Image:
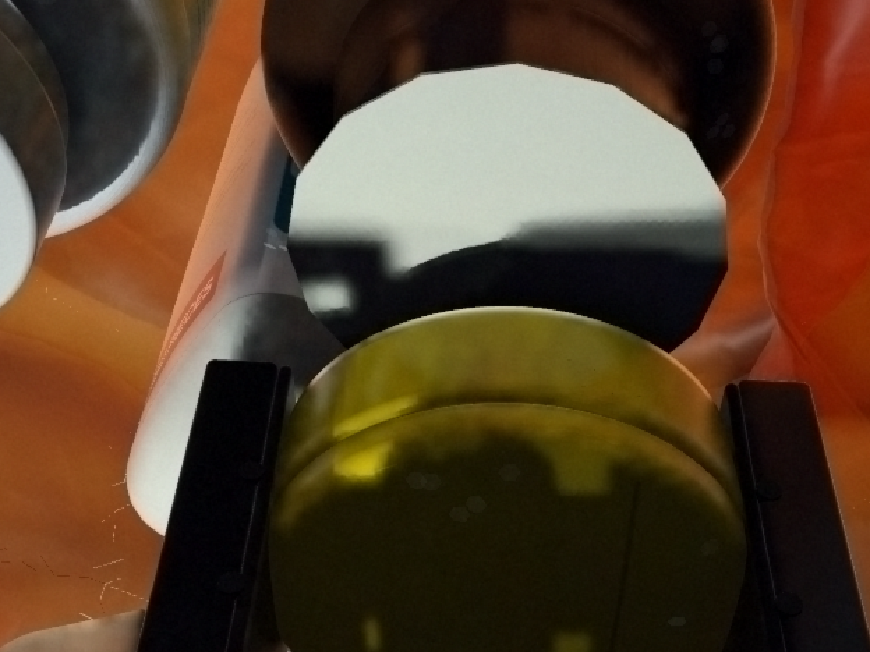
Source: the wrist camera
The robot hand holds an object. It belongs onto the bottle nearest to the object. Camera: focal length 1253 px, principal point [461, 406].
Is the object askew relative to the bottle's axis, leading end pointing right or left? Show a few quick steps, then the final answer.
Leading end at [504, 476]
10 mm back along its center line: [504, 565]
If it were straight, that would be at [500, 568]
The difference has a component of 3.3 px right
At about 11.96 px/mm, that's 3.3 / 11.96 = 0.3 mm
Its back end leans asin(0.3 / 10) = 2° that way, so its leading end points left
Answer: left
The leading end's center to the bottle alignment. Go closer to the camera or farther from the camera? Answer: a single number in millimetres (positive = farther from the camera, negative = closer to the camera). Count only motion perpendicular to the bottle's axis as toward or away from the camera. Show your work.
Leading end at [504, 476], bottle at [506, 258]
Gap along the axis ≈ 9.0 mm
Pushed straight on, it lands at [507, 402]
Its miss has a component of 143.7 px farther from the camera
Scale that way ≈ 8.12 px/mm
Offset = 143.7 / 8.12 = 17.7 mm
Answer: -17.7
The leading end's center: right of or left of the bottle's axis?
right
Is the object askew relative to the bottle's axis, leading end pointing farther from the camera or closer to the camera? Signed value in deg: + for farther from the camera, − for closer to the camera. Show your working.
If it were straight, the object would be seen about 50° from end-on
It's seen about 48° from end-on
Its back end leans 50 - 48 = 2° closer to the camera, so its leading end points farther from the camera
Answer: 2
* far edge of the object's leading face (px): [498, 608]
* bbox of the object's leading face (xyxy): [281, 307, 731, 607]
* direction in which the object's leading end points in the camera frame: [0.03, -0.71, 0.71]
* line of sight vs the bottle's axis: 40 degrees
